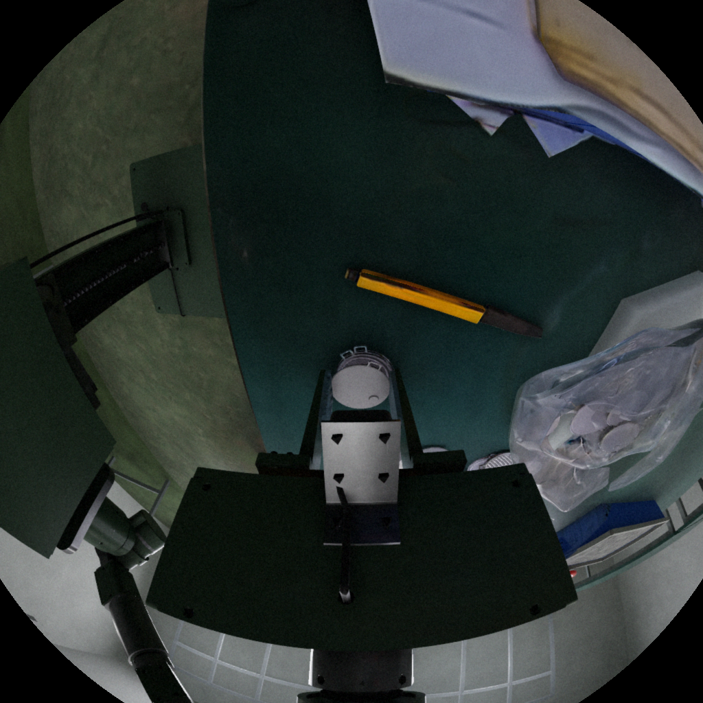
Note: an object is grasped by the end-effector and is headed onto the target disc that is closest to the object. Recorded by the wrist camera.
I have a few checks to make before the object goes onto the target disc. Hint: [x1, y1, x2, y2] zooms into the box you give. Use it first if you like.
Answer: [290, 300, 410, 420]
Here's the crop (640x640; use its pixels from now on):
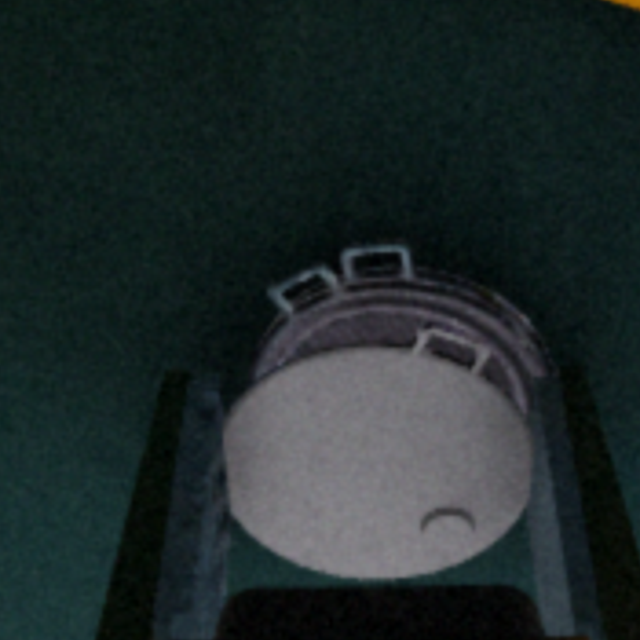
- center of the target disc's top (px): [390, 397]
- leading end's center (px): [382, 452]
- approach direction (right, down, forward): [0.12, -0.57, 0.81]
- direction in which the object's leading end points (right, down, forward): [0.04, -0.59, 0.80]
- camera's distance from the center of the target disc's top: 21.0 cm
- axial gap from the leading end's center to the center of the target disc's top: 11 mm
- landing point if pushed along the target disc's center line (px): [391, 397]
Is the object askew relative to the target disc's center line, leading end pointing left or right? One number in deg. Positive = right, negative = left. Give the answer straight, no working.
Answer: -5.0
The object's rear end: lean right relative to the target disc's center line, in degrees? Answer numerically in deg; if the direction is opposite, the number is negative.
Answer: 5.0
